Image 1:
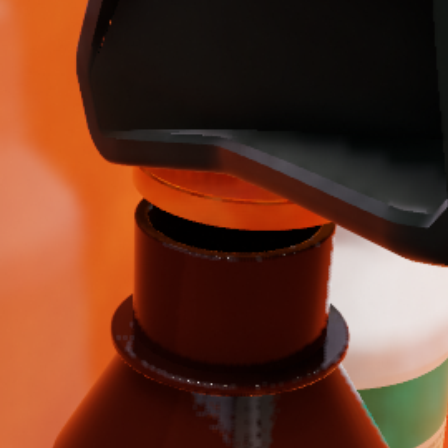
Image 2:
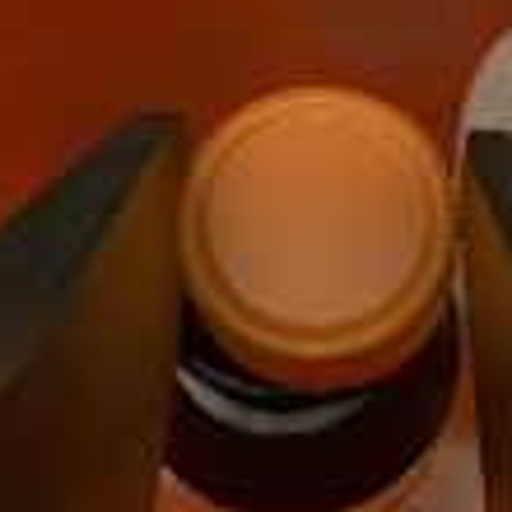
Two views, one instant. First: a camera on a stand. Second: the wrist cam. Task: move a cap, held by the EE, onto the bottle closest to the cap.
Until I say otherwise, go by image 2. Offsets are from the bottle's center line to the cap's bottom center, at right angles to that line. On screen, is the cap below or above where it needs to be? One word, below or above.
above
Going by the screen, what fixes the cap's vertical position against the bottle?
Bring it lower
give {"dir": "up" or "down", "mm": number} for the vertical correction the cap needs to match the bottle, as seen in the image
{"dir": "down", "mm": 3.0}
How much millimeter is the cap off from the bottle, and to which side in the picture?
5.2 mm to the right
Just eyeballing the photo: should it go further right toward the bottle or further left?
It should go further left.
